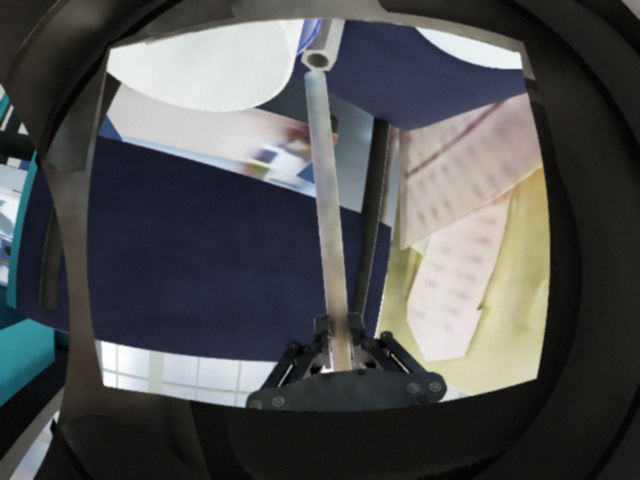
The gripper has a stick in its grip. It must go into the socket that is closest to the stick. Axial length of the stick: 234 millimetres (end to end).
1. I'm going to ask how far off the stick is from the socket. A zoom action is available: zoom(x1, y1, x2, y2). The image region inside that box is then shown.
zoom(240, 30, 350, 140)
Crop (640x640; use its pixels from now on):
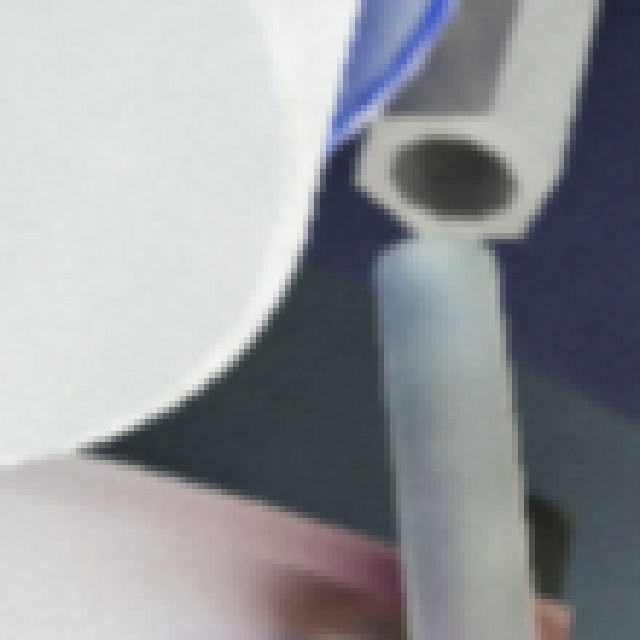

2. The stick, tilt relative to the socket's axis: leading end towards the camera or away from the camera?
towards

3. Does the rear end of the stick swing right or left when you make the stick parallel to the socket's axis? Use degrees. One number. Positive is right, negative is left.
-17
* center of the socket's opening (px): (453, 179)
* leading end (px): (434, 261)
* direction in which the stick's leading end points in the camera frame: [-0.09, -0.99, -0.11]
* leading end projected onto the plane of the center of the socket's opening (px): (455, 182)
